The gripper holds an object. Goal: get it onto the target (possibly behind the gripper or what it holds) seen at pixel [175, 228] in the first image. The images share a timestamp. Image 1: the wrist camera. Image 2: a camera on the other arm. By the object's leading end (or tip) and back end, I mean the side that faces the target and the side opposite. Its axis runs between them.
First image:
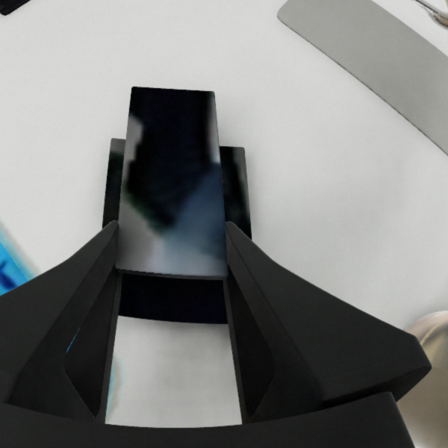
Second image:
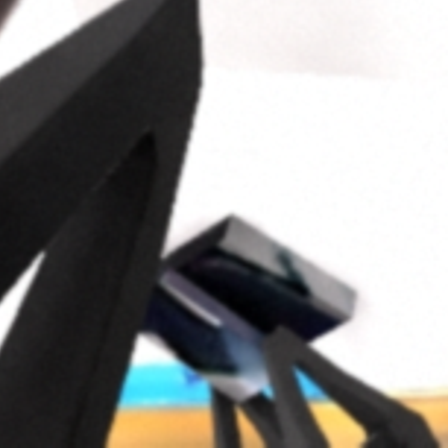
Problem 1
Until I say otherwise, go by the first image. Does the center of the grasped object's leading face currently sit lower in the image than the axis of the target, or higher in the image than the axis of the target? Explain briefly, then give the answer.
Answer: Leading end at (172, 178), target at (175, 228)
Gap along the axis ≈ 16.7 mm
Pushed straight on, it lands at (173, 192)
Its miss has a component of 36.0 px up in the image
Scale that way ≈ 2.39 px/mm
Offset = 36.0 / 2.39 = 15.1 mm
So: Higher
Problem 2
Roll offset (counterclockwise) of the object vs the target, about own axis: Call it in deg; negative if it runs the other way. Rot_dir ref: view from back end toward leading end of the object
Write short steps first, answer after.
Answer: Across its leading end, its midline runs from (125, 177) to (219, 178)
Matched to the target, that would run from (125, 176) to (219, 179)
So it's rolled about 1° counterclockwise
So: +1
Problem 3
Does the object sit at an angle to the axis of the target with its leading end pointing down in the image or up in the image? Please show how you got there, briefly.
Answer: Leading end at (172, 178)
10 mm back along its center line: (171, 166)
If it were straight, that would be at (171, 168)
The difference has a component of 2.7 px up in the image
At about 2.76 px/mm, that's 2.7 / 2.76 = 1.0 mm
Its back end leans asin(1.0 / 10) = 6° that way, so its leading end points down in the image
So: Down
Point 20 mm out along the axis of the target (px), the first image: (174, 216)
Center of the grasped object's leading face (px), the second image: (207, 328)
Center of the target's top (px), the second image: (244, 308)
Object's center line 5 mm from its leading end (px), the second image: (203, 338)
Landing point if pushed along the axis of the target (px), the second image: (216, 293)
